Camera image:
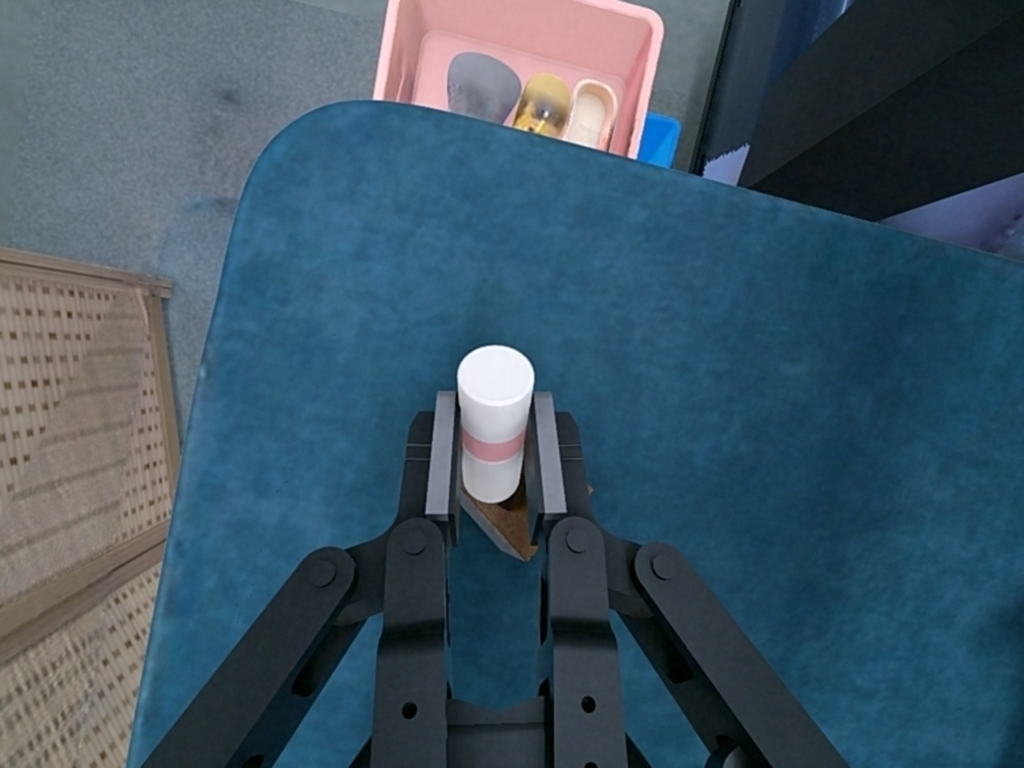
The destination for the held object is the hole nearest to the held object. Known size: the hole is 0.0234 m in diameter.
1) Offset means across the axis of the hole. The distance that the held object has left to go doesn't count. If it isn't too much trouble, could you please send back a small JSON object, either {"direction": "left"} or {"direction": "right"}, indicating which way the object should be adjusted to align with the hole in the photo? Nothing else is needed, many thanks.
{"direction": "right"}

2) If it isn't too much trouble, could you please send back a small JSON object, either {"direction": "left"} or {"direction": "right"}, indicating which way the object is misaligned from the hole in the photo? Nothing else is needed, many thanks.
{"direction": "left"}

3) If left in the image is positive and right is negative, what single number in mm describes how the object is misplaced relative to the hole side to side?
+11.6 mm

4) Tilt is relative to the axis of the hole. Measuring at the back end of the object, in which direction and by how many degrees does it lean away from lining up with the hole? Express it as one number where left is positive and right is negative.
+7°

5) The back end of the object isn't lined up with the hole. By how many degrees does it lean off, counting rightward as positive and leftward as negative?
-7°

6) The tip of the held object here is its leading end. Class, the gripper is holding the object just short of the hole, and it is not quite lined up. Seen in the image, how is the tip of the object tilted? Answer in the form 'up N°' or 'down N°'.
down 22°
